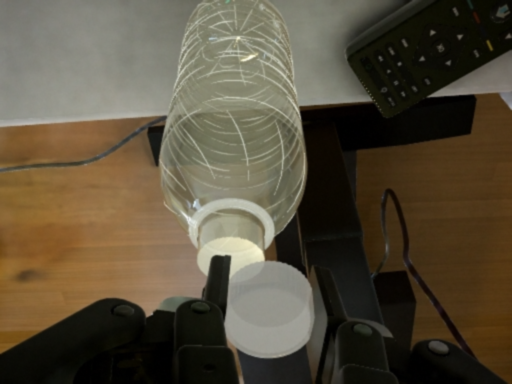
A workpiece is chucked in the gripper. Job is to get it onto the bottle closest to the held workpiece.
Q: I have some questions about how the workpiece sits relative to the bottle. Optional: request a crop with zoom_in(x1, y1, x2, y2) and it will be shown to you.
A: zoom_in(150, 114, 420, 384)
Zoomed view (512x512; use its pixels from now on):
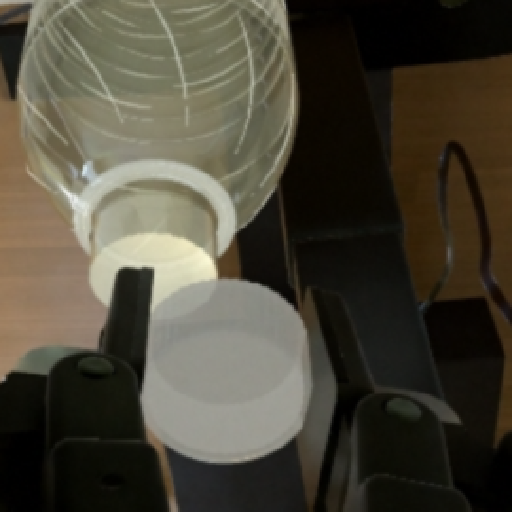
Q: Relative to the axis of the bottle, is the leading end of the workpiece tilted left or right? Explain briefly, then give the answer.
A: Leading end at (224, 347)
10 mm back along its center line: (224, 385)
If it were straight, that would be at (226, 395)
The difference has a component of 1.8 px left
At about 6.07 px/mm, that's 1.8 / 6.07 = 0.3 mm
Its tail end leans asin(0.3 / 10) = 2° that way, so its leading end points right
So: Right
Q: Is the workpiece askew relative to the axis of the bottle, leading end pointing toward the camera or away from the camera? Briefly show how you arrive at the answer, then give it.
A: If it were straight, the workpiece would be seen about 52° from end-on
It's seen about 38° from end-on
Its tail end leans 52 - 38 = 14° toward the camera, so its leading end points away from the camera
So: Away
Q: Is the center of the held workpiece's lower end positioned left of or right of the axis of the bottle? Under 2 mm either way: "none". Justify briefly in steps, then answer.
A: Leading end at (224, 347), bottle at (153, 278)
Gap along the axis ≈ 16.3 mm
Pushed straight on, it lands at (221, 276)
Its miss has a component of 68.1 px right
Scale that way ≈ 5.39 px/mm
Offset = 68.1 / 5.39 = 12.6 mm
So: Right
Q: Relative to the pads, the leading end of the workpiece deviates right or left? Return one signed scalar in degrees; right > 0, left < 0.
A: 0
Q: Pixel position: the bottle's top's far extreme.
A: (155, 320)
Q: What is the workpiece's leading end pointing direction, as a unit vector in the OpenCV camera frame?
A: [0.01, -0.45, 0.89]
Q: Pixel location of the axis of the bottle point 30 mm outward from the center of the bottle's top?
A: (149, 416)
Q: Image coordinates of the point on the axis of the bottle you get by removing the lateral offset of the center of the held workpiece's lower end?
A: (151, 349)
